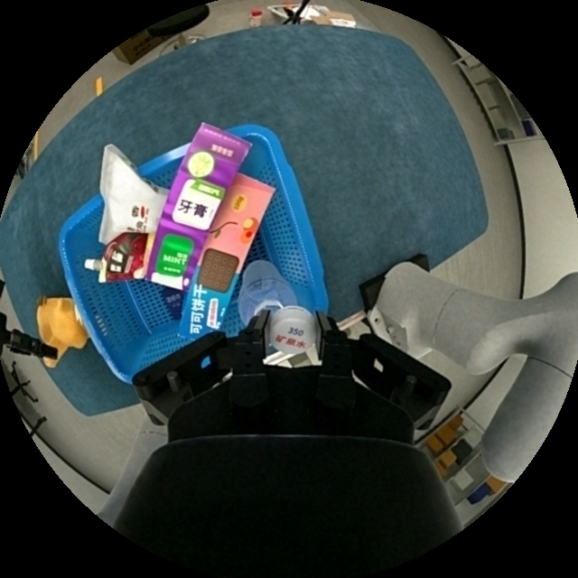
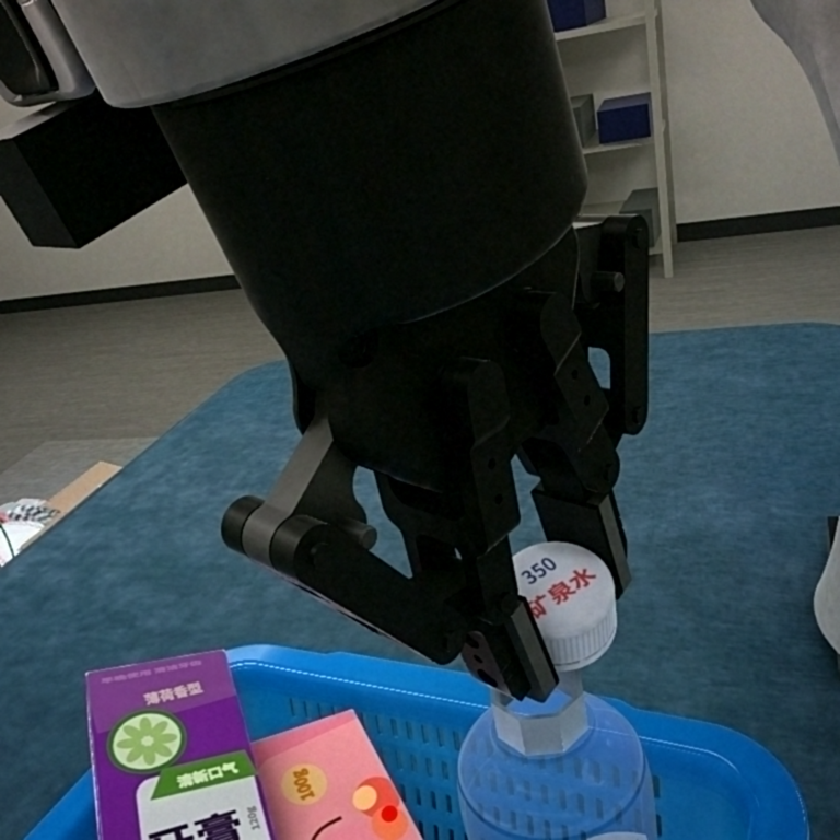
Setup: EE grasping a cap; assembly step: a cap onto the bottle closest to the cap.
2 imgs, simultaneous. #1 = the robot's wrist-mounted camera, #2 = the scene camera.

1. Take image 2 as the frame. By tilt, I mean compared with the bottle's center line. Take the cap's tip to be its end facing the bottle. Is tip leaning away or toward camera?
away
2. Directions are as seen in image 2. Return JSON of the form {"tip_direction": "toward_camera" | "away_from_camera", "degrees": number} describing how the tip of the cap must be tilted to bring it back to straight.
{"tip_direction": "toward_camera", "degrees": 16}
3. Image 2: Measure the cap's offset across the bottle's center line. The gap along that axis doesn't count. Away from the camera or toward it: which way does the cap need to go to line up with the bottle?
toward
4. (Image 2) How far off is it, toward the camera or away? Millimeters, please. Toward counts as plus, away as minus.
-12 mm
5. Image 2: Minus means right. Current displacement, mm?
-9 mm
